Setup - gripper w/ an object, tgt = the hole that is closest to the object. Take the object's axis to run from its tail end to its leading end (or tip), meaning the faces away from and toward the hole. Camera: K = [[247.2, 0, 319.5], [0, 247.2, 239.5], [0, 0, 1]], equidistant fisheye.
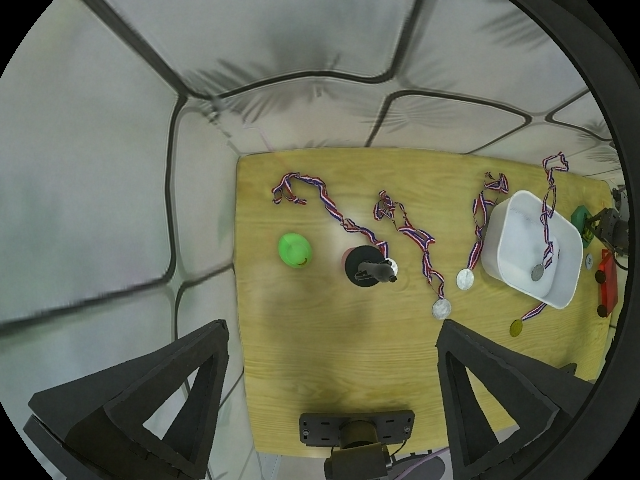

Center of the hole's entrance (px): (585, 226)
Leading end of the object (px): (587, 228)
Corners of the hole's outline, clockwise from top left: (584, 211), (590, 219), (586, 241), (580, 233)
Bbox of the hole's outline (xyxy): [580, 211, 590, 241]
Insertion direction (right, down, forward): [0.05, 0.04, 1.00]
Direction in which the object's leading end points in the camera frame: [0.18, -0.05, 0.98]
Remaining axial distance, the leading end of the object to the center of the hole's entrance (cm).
Unclear at this size: probably 0.00 to 2.80 cm. A closer look would settle it.
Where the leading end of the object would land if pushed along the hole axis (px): (585, 229)
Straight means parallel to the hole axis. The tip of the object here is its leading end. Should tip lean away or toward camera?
toward
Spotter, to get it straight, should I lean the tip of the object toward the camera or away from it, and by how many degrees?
Toward the camera, 7°
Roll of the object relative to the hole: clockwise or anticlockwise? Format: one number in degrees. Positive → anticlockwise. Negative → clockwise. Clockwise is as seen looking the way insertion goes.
6
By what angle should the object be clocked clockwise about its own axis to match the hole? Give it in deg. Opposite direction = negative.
6
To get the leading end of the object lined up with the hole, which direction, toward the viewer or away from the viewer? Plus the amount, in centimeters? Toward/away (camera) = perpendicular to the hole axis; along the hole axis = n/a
Can't tell exactly from this view: somewhere between 0.10 cm toward and 2.20 cm away. I'd look again from closer, or from another side.
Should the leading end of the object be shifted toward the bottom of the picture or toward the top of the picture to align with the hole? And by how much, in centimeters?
Hard to tell from this view: somewhere between 1.20 cm up and 0.20 cm up. I'd look again from closer, or from another side.
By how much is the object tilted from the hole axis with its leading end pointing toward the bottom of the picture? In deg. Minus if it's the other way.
-5
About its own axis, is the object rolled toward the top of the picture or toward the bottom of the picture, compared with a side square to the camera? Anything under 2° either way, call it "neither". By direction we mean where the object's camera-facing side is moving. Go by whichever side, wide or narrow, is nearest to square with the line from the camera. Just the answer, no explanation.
Up
